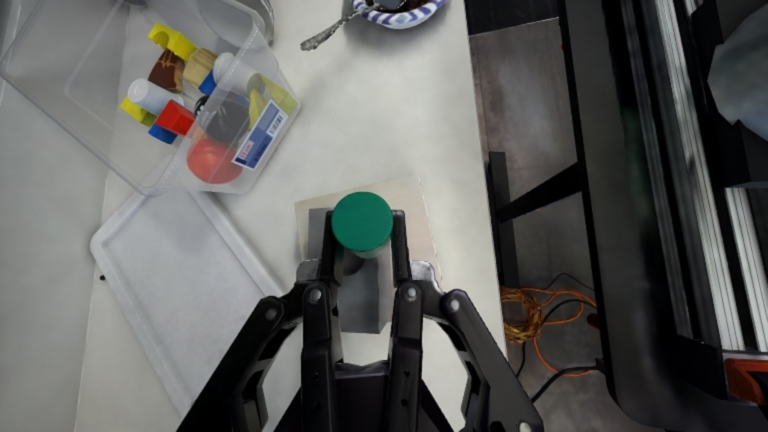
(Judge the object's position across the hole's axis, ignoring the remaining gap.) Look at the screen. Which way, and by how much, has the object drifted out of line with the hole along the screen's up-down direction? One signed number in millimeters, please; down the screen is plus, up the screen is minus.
-12 mm

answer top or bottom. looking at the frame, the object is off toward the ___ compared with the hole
top

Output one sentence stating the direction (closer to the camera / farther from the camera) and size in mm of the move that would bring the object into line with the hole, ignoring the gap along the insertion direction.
Move it 19 mm farther from the camera.

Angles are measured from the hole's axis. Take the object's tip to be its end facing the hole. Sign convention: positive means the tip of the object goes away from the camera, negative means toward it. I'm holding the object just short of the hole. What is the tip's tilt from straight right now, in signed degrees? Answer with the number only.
13

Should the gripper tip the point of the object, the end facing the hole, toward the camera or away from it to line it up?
Toward the camera

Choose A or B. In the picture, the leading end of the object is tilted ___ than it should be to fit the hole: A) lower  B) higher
A
